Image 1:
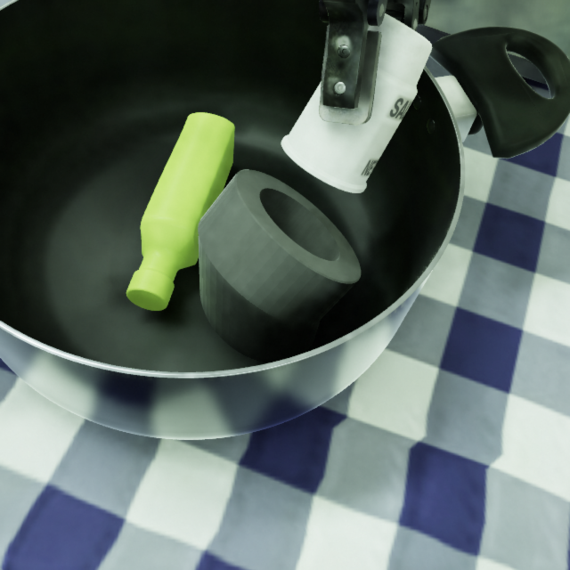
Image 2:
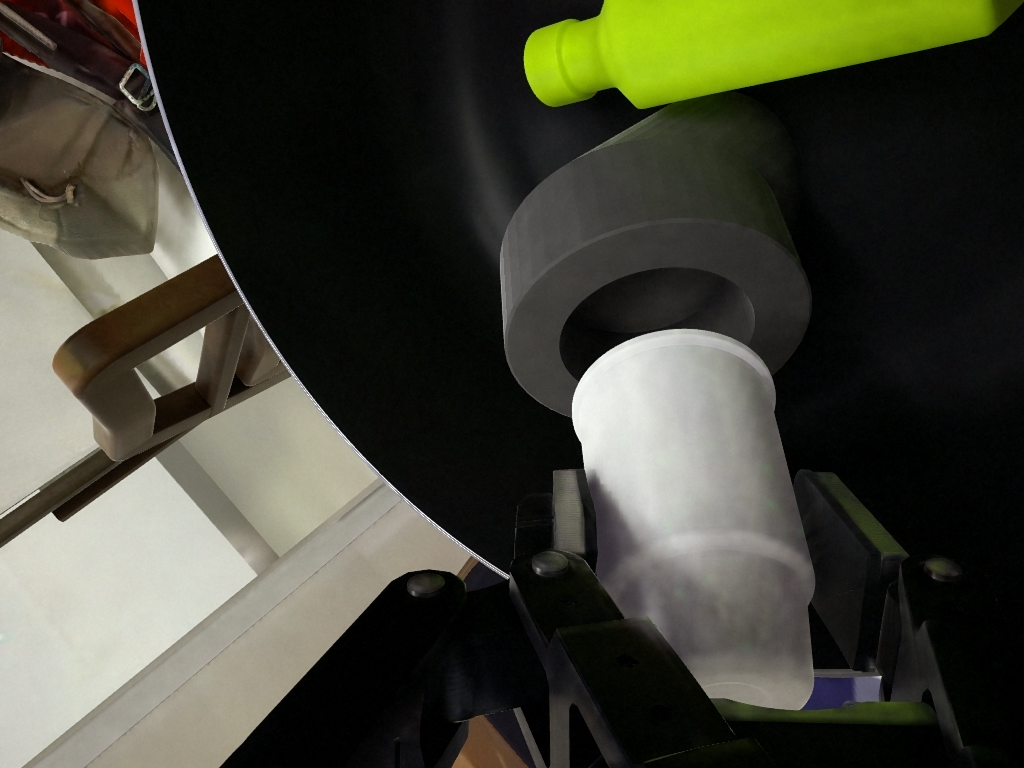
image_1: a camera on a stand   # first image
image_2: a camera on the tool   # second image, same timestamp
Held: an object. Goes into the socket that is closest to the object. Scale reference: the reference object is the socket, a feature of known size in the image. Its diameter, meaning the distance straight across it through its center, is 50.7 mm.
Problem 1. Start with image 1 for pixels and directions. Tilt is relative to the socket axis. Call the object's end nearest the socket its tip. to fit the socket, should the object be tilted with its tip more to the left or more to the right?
left
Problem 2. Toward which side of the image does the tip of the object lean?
Right
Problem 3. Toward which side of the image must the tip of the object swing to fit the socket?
Left
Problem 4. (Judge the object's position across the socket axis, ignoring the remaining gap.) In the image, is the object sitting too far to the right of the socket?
No
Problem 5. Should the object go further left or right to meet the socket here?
right
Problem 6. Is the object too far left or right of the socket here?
left
